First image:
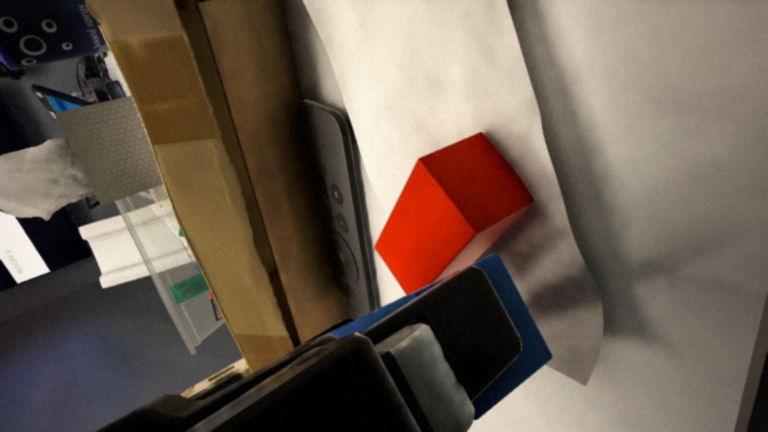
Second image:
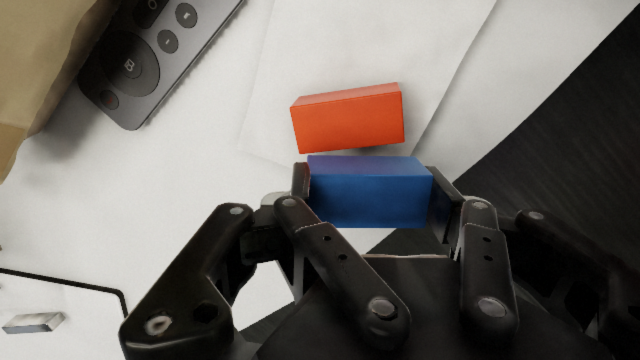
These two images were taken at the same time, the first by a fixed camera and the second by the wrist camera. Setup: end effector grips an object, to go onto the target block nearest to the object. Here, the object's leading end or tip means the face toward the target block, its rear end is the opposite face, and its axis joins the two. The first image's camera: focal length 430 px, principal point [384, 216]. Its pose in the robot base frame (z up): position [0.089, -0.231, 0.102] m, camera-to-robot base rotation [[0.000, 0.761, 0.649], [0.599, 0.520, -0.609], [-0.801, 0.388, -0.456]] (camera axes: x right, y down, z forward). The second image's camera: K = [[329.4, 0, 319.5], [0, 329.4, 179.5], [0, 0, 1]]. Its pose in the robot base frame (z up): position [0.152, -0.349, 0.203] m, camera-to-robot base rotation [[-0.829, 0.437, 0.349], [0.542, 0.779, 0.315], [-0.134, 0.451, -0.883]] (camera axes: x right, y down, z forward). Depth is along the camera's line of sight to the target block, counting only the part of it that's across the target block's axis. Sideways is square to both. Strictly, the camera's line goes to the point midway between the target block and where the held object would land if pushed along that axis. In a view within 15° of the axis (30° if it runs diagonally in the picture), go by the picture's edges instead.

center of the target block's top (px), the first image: [414, 241]
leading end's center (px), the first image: [455, 325]
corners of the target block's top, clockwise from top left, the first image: [416, 156], [477, 234], [412, 305], [372, 246]
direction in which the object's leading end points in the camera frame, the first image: [0.77, -0.26, 0.58]
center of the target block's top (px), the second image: [346, 125]
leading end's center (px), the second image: [360, 179]
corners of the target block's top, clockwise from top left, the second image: [288, 107], [402, 90], [405, 143], [298, 155]
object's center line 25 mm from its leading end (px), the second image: [367, 199]
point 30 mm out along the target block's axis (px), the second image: [342, 145]
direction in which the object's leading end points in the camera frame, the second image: [-0.03, -0.38, 0.92]
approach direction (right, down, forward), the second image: [0.13, -0.45, 0.88]
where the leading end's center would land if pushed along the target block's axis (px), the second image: [360, 173]
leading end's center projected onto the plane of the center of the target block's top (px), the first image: [472, 312]
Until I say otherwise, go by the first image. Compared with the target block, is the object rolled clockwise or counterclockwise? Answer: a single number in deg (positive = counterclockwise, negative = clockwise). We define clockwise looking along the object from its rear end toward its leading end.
-11
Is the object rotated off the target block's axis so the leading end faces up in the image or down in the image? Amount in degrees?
down, 4°
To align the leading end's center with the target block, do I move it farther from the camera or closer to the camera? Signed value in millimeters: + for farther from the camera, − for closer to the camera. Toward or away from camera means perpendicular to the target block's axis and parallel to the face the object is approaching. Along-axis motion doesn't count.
8
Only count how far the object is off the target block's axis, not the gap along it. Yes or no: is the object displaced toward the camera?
Yes
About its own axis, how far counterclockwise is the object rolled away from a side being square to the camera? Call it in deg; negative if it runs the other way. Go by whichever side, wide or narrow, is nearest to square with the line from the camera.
-8
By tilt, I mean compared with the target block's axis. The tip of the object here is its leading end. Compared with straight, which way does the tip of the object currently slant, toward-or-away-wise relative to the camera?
Away from the camera
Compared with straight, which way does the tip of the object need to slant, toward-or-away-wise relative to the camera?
Toward the camera
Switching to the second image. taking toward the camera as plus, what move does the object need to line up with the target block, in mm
+28 mm
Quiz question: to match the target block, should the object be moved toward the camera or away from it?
Toward it
